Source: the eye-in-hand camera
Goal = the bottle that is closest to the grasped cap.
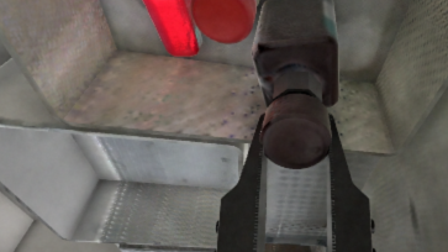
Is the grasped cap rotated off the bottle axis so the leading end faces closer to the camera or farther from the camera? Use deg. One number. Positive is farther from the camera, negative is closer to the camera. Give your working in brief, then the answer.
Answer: If it were straight, the grasped cap would be seen about 46° from end-on
It's seen about 36° from end-on
Its back end leans 46 - 36 = 10° closer to the camera, so its leading end points farther from the camera
Answer: 10
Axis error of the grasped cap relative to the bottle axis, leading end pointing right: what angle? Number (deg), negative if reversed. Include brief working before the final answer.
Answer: Leading end at (297, 121)
10 mm back along its center line: (296, 136)
If it were straight, that would be at (297, 139)
The difference has a component of 0.6 px left
At about 2.57 px/mm, that's 0.6 / 2.57 = 0.2 mm
Its back end leans asin(0.2 / 10) = 1° that way, so its leading end points right
Answer: 1
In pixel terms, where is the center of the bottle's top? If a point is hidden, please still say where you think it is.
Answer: (297, 107)
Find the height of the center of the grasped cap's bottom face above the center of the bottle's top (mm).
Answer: 8.2 mm
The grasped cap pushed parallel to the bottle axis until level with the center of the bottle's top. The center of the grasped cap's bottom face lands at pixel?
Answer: (297, 107)
